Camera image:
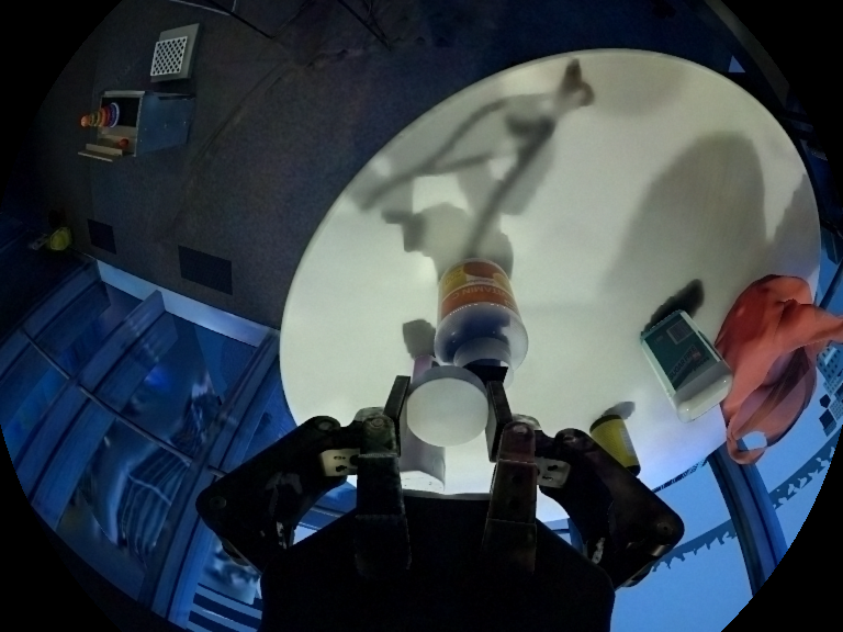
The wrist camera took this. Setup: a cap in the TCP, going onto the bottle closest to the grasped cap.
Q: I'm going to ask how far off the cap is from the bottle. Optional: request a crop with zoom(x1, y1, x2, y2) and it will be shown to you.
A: zoom(310, 260, 540, 490)
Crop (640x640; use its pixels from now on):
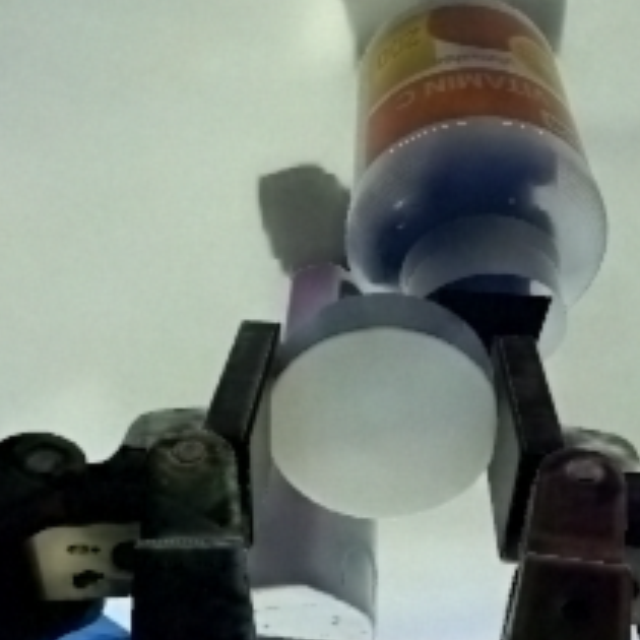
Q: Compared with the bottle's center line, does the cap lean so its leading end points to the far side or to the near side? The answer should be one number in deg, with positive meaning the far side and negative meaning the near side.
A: 21
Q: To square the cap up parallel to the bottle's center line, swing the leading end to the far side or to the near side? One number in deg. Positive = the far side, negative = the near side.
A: -21
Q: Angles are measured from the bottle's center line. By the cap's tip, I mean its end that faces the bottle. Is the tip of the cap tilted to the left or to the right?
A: The tip is tilted to the left.
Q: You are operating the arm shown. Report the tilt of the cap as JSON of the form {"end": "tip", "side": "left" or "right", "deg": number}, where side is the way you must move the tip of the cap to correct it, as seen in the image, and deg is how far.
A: {"end": "tip", "side": "right", "deg": 2}
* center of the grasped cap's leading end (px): [383, 392]
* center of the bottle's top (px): [487, 331]
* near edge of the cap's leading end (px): [374, 292]
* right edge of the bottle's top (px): [568, 325]
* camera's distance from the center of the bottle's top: 16.0 cm
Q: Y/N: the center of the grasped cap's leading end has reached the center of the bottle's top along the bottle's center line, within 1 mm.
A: no
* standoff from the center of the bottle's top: 15.2 mm
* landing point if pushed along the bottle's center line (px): [384, 329]
